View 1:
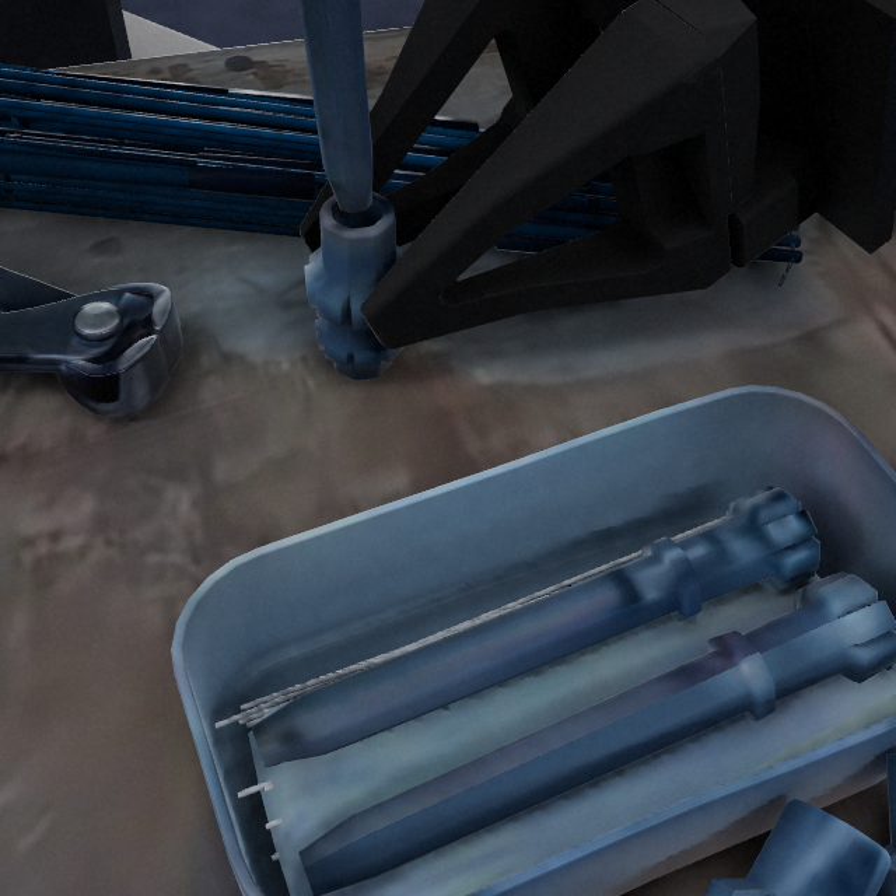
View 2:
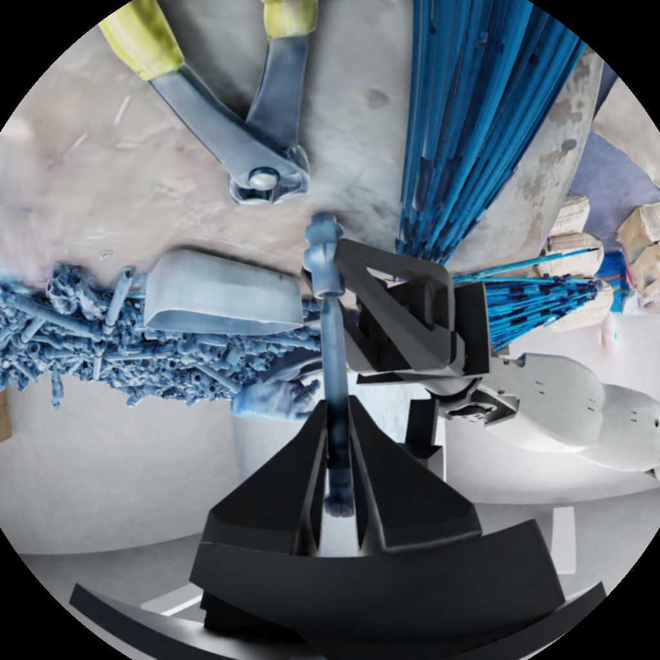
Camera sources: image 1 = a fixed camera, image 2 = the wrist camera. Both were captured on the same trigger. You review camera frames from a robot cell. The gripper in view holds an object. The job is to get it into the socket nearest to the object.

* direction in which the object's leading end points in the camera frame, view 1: [0.02, 0.62, 0.78]
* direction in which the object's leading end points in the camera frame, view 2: [-0.07, -0.97, 0.21]
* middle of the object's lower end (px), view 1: (355, 202)
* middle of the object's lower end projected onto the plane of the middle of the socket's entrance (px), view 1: (355, 211)
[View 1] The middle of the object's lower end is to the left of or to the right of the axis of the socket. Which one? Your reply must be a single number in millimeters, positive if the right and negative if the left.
0
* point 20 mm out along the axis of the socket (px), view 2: (333, 336)
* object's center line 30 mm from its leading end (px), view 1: (339, 62)
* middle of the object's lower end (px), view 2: (329, 299)
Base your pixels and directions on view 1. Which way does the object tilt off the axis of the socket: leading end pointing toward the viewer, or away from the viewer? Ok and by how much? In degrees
0°
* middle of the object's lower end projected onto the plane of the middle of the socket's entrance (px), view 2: (329, 294)
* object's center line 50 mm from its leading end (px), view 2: (337, 408)
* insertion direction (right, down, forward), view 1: [-0.05, 0.63, 0.78]
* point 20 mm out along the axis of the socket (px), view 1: (355, 123)
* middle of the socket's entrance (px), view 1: (357, 211)
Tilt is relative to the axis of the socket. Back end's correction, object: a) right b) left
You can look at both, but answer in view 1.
a
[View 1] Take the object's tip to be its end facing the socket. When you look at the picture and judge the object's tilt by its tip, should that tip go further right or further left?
The tip should go further left.
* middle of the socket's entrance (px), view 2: (329, 294)
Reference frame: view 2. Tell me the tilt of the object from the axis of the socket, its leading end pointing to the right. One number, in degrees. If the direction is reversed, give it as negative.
+1
